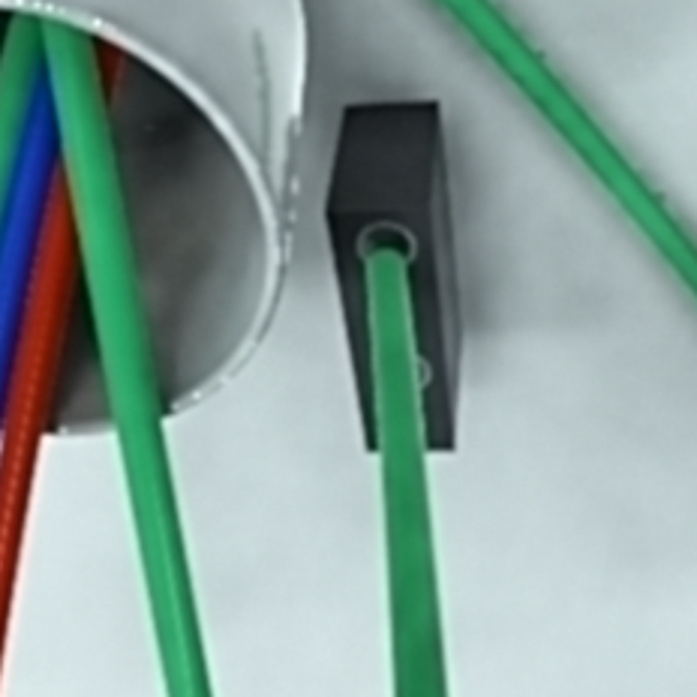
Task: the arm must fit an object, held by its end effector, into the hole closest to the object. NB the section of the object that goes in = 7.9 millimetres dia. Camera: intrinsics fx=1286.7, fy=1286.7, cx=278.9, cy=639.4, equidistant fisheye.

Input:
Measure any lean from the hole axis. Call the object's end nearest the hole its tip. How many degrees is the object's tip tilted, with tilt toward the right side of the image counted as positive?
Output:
-7.5°
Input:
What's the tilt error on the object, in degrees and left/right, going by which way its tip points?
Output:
7.5° left
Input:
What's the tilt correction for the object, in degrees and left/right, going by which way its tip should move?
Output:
7.5° right
